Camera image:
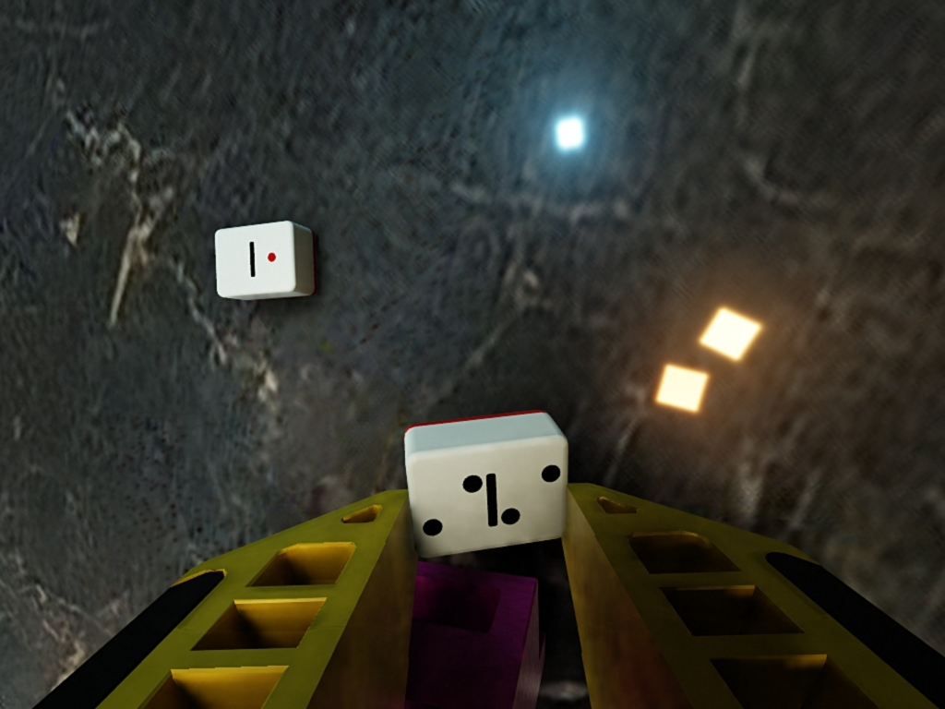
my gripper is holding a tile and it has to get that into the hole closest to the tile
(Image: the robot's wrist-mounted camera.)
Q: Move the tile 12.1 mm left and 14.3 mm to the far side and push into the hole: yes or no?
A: No. Tilt the tile's back end 5° to the far side, pivoting on its leading end. Roll it 24° clockwise, as seen from its back end. Then make that move, and slide it straight in.

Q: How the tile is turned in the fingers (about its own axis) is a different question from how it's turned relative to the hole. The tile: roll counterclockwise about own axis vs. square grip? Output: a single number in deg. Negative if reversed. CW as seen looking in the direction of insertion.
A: 9

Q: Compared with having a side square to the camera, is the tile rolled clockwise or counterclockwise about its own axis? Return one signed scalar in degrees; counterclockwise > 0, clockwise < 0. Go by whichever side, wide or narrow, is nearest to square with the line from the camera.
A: 9

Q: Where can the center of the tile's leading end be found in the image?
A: (487, 528)

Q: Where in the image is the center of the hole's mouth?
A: (435, 599)

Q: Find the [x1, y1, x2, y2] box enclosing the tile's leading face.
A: [414, 499, 568, 562]

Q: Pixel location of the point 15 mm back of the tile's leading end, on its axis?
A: (484, 461)

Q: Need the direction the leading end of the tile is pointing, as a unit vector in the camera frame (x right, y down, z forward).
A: [0.05, 0.95, 0.30]

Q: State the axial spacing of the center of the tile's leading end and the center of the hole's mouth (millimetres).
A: 27.5 mm

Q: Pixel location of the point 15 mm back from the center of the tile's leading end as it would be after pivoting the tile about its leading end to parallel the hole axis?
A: (484, 458)

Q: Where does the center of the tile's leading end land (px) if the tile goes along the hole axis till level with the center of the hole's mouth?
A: (492, 643)
